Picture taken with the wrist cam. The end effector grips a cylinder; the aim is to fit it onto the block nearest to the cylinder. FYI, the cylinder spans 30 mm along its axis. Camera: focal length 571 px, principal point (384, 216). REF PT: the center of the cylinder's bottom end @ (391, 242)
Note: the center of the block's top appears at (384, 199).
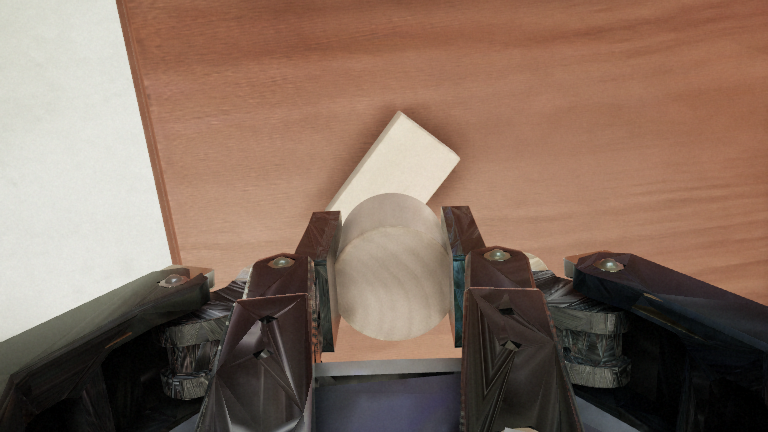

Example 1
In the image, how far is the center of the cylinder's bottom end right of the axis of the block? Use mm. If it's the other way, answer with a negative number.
-1

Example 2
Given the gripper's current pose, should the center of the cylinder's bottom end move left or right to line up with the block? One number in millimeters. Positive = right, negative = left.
+1

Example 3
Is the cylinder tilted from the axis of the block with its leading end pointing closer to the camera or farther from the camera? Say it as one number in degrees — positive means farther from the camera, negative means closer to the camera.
+1

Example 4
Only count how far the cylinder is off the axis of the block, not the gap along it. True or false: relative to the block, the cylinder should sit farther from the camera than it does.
True

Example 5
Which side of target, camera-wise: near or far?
Near.

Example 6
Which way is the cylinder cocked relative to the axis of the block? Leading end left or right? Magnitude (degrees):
Right, 4°

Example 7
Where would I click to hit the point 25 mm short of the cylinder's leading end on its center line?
(392, 278)

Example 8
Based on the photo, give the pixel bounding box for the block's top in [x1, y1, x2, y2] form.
[309, 114, 461, 277]

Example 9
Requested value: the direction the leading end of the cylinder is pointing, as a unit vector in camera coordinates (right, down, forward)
[0.01, -0.29, 0.96]

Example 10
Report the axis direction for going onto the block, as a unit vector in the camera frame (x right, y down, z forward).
[-0.07, -0.30, 0.95]

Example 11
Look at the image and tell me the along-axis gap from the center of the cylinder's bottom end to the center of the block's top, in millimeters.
65 mm

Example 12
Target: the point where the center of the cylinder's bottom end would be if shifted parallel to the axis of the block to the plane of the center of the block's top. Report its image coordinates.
(378, 184)

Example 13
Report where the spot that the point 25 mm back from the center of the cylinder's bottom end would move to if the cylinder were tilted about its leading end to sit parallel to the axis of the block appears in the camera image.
(400, 278)
